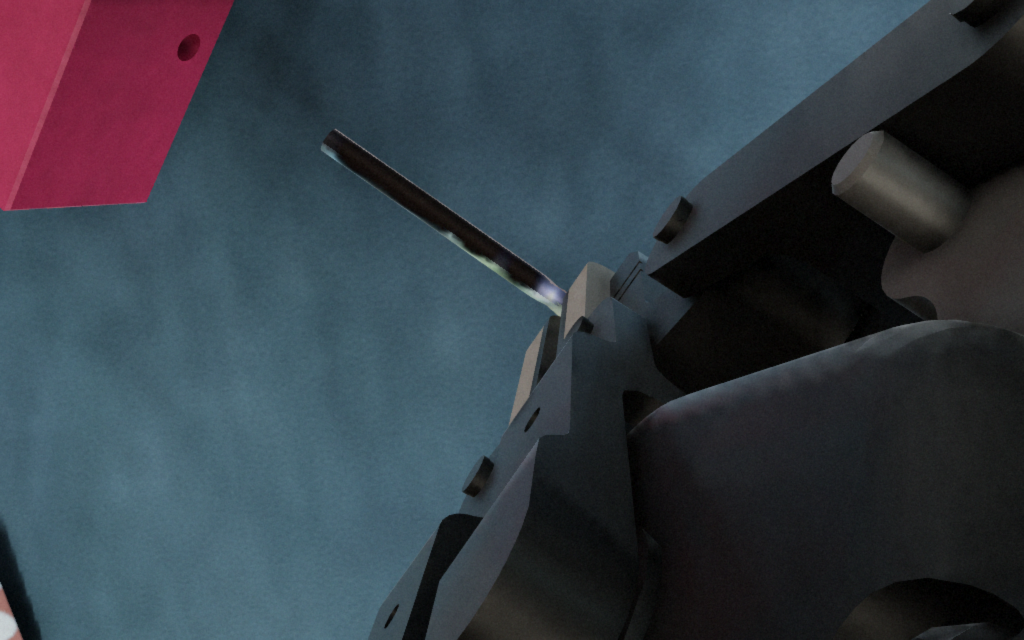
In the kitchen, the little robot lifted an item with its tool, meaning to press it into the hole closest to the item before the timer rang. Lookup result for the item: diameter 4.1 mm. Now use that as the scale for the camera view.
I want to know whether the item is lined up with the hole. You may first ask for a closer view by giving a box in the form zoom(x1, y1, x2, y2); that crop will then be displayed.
zoom(70, 0, 500, 430)
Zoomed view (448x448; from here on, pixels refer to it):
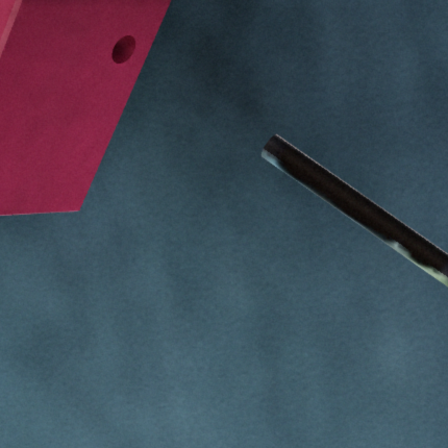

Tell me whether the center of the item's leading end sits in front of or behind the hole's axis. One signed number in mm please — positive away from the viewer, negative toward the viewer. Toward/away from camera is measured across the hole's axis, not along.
3

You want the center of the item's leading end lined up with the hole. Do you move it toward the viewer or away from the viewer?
Toward

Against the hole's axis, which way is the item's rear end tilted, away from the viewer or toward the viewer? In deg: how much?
Away, 11.2 degrees

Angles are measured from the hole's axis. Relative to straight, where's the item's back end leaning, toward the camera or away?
It's leaning away from the camera.

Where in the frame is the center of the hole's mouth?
(123, 49)

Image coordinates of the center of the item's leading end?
(269, 145)

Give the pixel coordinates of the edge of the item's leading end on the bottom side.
(261, 156)

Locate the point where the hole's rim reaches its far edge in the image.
(131, 55)

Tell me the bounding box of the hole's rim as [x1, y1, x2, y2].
[111, 35, 135, 63]

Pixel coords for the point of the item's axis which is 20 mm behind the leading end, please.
(377, 221)

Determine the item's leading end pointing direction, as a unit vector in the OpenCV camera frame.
[-0.82, -0.57, 0.04]

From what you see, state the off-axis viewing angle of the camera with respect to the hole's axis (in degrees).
54.4 degrees

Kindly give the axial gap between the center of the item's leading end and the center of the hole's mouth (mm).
28 mm

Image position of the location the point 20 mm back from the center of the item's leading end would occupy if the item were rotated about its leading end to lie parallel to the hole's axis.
(372, 217)

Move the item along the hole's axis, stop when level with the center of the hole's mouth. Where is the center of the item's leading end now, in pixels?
(137, 53)
